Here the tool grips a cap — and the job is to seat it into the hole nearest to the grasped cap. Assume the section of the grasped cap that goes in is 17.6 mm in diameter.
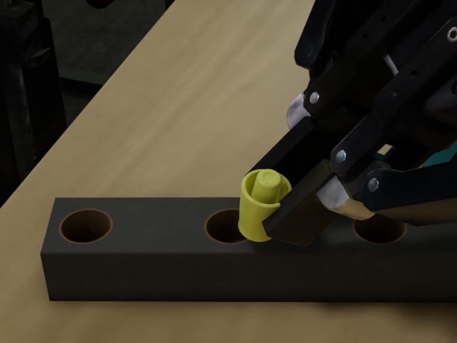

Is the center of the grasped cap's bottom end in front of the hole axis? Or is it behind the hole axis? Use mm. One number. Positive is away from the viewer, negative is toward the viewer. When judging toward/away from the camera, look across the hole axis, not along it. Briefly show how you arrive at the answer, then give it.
Bottom at (257, 226), hole at (231, 226)
Gap along the axis ≈ 8.9 mm
Pushed straight in, it lands at (258, 244)
Its miss has a component of 19.4 px toward the viewer
Scale that way ≈ 1.73 px/mm
Offset = 19.4 / 1.73 = 11.2 mm
Answer: -11.2
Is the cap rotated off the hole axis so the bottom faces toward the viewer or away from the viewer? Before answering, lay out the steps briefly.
If it were straight, the cap would be seen about 49° from end-on
It's seen about 40° from end-on
Its upper end leans 49 - 40 = 9° toward the viewer, so its bottom points away from the viewer
Answer: away
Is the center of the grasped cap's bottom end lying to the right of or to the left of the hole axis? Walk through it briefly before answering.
Bottom at (257, 226), hole at (231, 226)
Gap along the axis ≈ 8.9 mm
Pushed straight in, it lands at (258, 244)
Its miss has a component of 25.9 px to the right
Scale that way ≈ 2.59 px/mm
Offset = 25.9 / 2.59 = 10.0 mm
Answer: right
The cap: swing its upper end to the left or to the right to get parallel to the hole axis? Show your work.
Bottom at (257, 226)
20 mm back along its center line: (265, 192)
If it were straight, that would be at (256, 185)
The difference has a component of 9.4 px to the right
At about 2.74 px/mm, that's 9.4 / 2.74 = 3.4 mm
Its upper end leans asin(3.4 / 20) = 10° that way, so its bottom points to the left
Answer: left
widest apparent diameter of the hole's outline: 50 px
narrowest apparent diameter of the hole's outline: 33 px
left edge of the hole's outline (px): (206, 227)
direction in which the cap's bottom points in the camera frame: [-0.13, 0.66, 0.73]
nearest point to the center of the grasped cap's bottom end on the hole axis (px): (230, 208)
